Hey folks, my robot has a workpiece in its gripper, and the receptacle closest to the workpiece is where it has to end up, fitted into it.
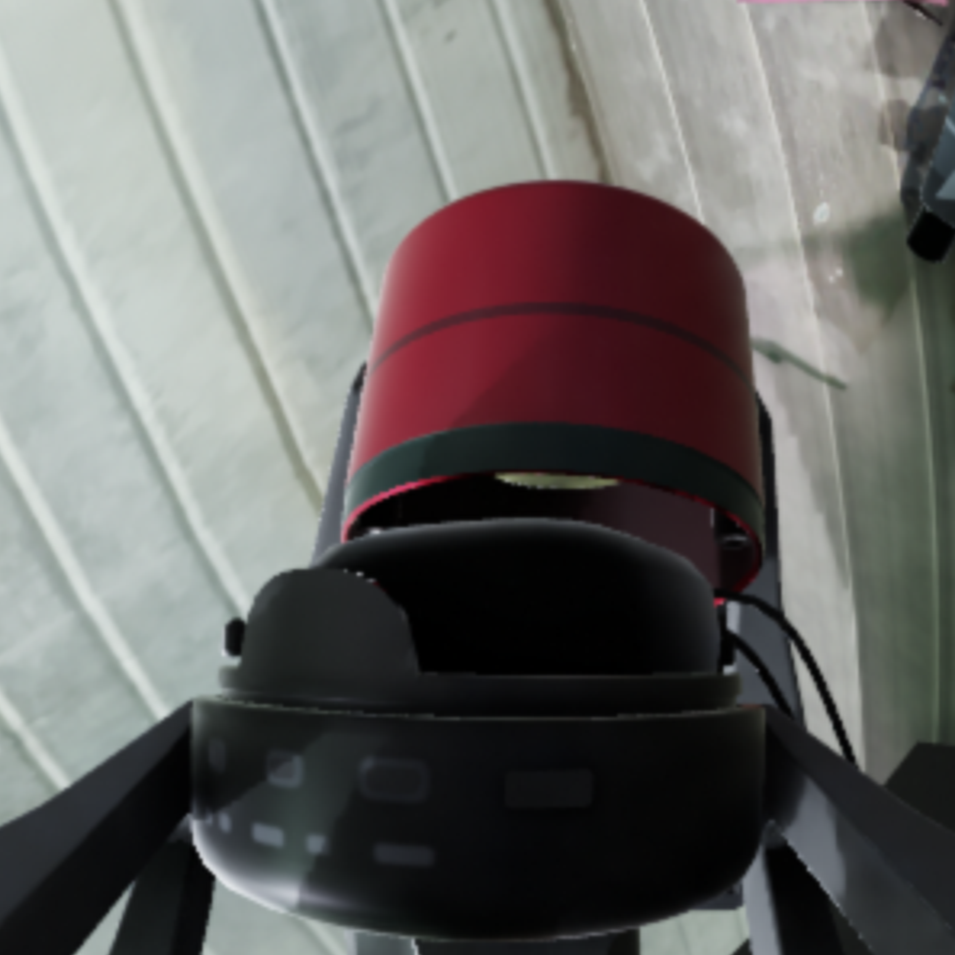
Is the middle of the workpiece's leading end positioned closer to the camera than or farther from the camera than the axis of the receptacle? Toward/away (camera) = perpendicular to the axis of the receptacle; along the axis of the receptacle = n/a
closer

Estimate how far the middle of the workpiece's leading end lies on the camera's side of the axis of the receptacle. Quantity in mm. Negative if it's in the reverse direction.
+28.5
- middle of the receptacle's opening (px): (551, 566)

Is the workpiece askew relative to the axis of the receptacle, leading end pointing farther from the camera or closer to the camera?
closer

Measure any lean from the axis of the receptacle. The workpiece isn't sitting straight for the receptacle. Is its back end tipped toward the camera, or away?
Away

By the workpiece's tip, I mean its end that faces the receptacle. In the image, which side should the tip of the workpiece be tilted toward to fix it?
Right

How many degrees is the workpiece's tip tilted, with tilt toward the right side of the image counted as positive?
-3°
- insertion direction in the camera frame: [0.10, -0.85, 0.52]
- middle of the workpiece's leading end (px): (513, 534)
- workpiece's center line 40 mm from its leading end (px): (508, 859)
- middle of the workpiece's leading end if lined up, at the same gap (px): (548, 609)
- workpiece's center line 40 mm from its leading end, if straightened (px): (485, 864)
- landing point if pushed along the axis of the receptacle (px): (517, 483)
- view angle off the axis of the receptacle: 69°
